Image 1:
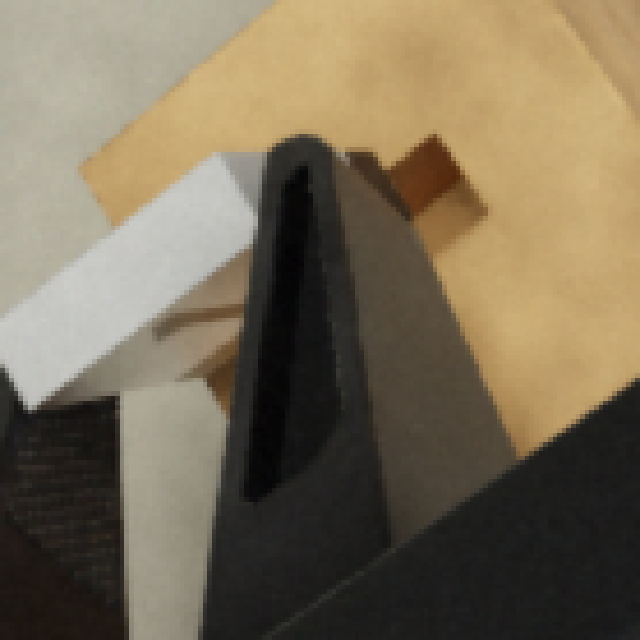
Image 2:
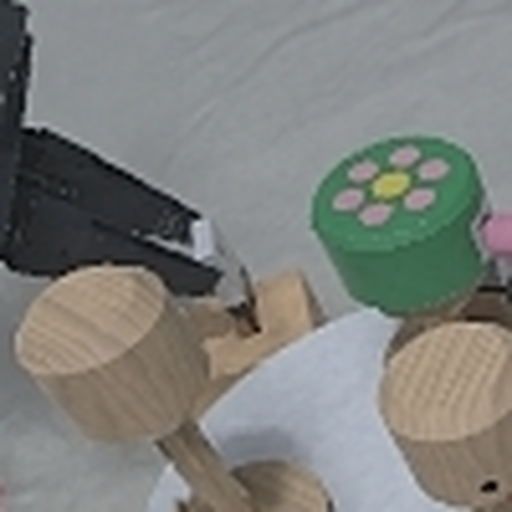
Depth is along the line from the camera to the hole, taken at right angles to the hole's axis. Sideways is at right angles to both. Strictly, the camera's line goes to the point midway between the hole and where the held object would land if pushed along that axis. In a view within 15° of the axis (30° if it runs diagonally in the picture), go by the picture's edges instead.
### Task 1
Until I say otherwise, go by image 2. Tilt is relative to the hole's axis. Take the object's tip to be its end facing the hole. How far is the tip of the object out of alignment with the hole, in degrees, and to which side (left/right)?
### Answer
2.5 degrees, right
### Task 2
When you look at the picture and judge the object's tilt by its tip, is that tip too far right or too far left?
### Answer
The tip is too far right.
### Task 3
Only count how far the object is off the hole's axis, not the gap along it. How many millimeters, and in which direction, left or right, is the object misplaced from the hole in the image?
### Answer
2.5 mm, right
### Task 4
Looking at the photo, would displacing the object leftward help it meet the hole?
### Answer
Yes
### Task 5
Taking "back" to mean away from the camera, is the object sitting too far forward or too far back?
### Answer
too far back
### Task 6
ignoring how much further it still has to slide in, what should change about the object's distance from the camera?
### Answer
make it closer
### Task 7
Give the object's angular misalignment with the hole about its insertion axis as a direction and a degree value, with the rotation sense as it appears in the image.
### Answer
clockwise 2.2 deg
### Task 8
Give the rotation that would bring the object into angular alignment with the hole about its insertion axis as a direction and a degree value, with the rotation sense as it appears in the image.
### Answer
anticlockwise 2.2 deg
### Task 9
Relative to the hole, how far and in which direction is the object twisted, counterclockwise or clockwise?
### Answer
It's twisted 2.2° clockwise.
